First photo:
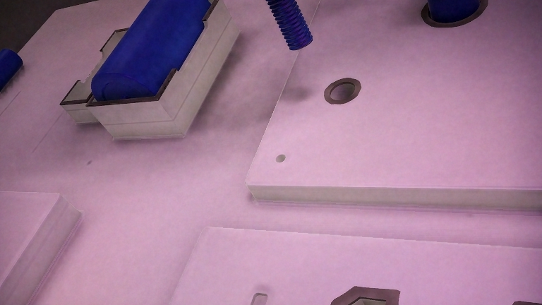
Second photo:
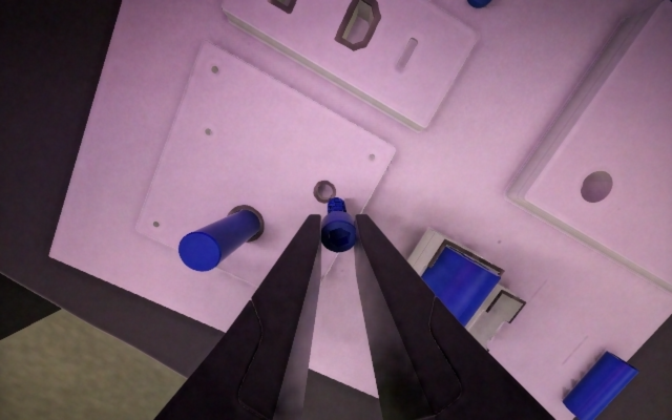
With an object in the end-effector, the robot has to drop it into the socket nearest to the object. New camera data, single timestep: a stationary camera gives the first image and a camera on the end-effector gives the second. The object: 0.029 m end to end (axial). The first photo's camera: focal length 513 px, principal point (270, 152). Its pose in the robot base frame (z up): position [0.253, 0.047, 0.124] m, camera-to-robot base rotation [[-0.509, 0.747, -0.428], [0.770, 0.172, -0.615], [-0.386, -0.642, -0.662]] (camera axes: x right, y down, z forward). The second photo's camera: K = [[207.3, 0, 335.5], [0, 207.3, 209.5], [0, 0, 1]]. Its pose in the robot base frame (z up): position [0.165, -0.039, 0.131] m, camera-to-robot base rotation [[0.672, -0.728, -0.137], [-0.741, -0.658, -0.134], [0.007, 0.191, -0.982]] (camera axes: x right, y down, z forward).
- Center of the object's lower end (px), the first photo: (301, 44)
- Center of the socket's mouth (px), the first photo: (342, 90)
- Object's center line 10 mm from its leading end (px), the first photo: (288, 15)
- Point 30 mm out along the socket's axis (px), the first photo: (312, 17)
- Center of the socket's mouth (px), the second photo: (324, 192)
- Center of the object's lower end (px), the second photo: (336, 205)
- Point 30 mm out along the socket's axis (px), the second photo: (321, 199)
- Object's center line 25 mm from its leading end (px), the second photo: (337, 232)
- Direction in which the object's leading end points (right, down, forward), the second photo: [-0.02, -0.41, 0.91]
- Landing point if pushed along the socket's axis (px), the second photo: (335, 199)
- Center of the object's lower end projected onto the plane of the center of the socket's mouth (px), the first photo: (322, 91)

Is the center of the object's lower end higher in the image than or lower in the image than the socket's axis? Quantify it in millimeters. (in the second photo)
Lower, 3.9 mm

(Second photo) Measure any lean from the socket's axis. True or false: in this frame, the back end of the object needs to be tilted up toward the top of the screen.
True

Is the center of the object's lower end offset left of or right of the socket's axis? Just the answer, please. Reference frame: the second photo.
Right
